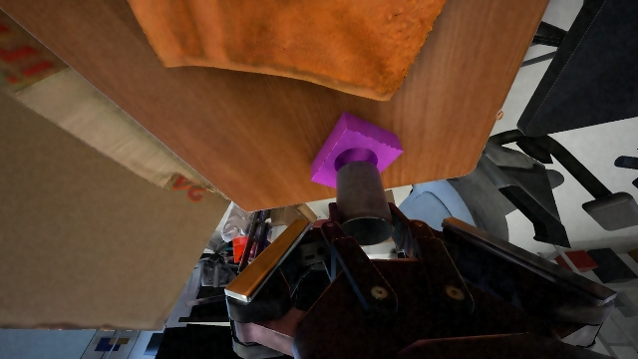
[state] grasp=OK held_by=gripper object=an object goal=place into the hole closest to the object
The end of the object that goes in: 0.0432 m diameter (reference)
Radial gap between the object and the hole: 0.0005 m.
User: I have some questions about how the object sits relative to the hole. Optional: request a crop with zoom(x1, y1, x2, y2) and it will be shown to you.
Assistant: zoom(280, 150, 420, 290)
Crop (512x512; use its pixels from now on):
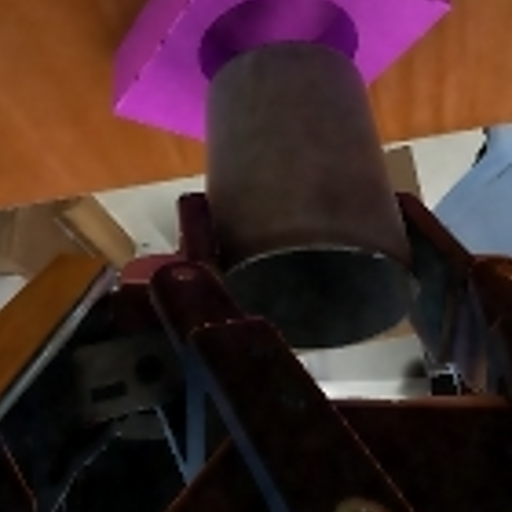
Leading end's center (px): [284, 99]
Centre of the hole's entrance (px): [277, 52]
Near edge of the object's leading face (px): [274, 40]
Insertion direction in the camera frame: [0.01, -0.77, 0.64]
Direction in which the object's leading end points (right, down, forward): [0.05, -0.71, 0.70]
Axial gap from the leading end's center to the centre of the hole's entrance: 14.3 mm
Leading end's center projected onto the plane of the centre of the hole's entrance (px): [278, 62]
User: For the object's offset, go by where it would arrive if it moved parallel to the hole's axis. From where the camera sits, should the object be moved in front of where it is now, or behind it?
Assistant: in front
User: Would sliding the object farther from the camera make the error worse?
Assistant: Yes
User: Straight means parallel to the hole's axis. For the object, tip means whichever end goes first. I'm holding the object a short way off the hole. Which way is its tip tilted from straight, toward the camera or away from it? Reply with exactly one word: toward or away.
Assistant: away
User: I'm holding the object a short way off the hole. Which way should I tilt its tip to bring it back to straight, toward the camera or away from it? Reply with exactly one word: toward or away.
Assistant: toward
